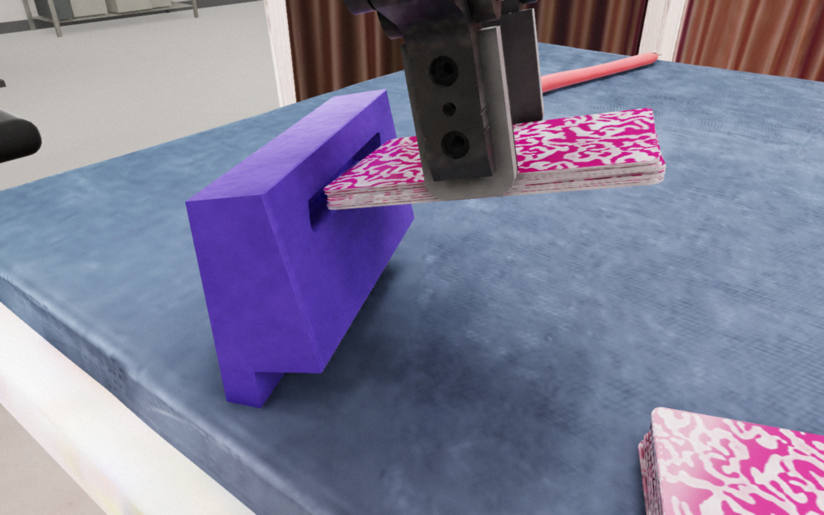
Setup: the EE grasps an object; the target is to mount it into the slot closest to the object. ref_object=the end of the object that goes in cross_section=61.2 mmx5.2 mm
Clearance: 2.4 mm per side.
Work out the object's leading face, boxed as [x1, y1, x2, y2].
[318, 140, 387, 208]
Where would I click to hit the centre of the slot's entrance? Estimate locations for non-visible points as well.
[350, 176]
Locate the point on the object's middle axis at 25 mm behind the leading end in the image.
[432, 162]
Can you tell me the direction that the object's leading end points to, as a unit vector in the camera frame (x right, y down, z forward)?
[-0.94, 0.05, 0.34]
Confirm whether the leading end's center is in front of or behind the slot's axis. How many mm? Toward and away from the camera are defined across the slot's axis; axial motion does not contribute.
2 mm in front
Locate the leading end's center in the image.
[357, 170]
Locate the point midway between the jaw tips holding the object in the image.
[494, 147]
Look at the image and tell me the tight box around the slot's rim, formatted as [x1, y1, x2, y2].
[308, 134, 381, 229]
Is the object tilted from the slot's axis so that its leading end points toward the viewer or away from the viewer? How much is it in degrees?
1 degree away
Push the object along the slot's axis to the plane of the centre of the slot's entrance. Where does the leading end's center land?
[346, 171]
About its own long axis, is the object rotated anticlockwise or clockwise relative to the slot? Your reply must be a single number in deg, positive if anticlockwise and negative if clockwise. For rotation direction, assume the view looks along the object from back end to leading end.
-4
